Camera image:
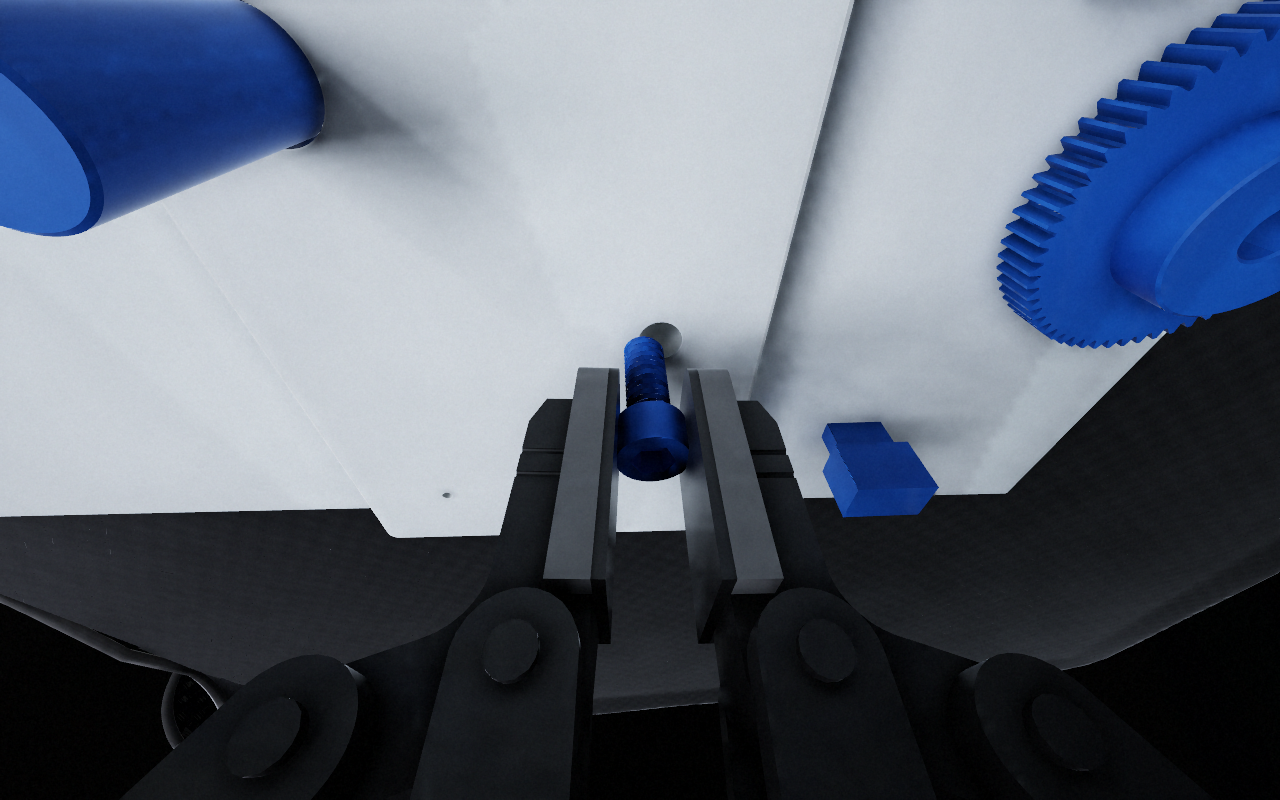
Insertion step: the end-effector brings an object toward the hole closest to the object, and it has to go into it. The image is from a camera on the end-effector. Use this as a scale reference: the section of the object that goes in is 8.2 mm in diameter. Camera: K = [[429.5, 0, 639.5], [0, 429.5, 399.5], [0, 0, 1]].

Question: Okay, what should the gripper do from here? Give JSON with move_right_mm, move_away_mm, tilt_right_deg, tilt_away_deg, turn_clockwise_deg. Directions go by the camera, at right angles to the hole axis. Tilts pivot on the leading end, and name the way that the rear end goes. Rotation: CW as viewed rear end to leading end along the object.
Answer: {"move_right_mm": 3.8, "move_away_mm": -0.7, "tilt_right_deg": 0, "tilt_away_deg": -5, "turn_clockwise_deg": 0}
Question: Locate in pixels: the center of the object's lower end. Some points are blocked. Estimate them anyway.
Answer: (643, 350)
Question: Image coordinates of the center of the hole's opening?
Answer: (660, 341)
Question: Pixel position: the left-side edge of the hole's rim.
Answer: (639, 344)
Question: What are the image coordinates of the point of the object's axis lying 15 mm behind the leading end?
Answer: (648, 403)
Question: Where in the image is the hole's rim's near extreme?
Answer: (658, 323)
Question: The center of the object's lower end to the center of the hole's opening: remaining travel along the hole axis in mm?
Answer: 1.7 mm
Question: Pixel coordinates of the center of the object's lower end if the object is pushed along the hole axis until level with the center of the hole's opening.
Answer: (643, 346)
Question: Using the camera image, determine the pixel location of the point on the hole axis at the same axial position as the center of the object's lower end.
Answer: (661, 346)
